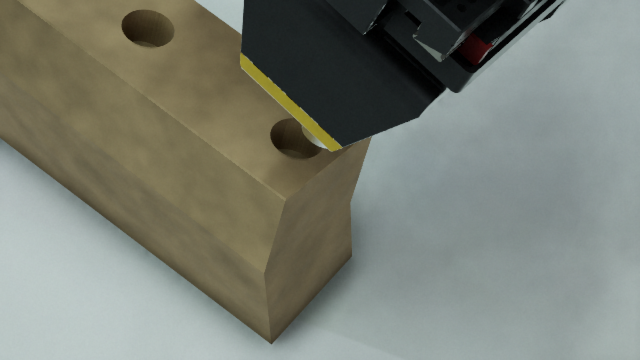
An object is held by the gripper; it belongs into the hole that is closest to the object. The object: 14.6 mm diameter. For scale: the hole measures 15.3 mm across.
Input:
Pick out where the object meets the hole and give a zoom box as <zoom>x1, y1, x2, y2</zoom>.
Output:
<zoom>260, 90, 410, 240</zoom>
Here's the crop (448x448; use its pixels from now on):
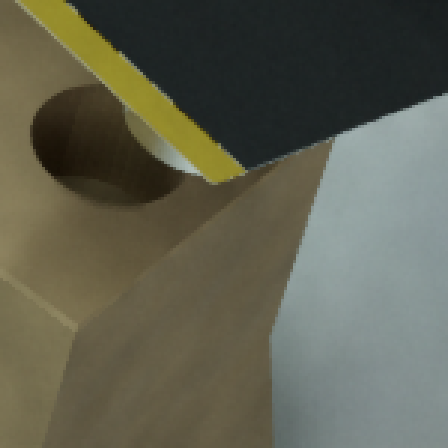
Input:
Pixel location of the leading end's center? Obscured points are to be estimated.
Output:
(199, 122)
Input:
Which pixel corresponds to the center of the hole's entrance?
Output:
(111, 144)
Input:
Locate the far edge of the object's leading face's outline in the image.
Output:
(214, 69)
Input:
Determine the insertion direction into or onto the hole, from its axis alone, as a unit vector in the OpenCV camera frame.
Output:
[-0.20, 0.66, 0.72]
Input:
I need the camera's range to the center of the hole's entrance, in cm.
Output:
65.8 cm
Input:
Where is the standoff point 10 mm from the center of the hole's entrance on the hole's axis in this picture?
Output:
(132, 71)
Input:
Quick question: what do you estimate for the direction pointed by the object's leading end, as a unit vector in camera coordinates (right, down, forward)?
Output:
[-0.21, 0.67, 0.71]
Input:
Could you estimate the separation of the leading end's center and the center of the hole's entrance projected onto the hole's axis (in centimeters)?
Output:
0.9
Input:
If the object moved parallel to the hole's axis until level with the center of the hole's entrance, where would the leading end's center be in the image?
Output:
(179, 187)
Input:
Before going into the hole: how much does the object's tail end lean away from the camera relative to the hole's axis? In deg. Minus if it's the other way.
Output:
+0.5
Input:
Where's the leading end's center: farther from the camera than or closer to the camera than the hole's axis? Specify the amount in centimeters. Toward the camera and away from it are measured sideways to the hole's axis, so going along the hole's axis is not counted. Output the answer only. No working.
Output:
0.3 cm closer
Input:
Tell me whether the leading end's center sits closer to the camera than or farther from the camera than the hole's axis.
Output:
Closer
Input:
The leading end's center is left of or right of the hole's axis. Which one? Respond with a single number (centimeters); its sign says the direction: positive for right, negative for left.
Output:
+0.7
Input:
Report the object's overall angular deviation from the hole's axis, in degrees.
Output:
0.6
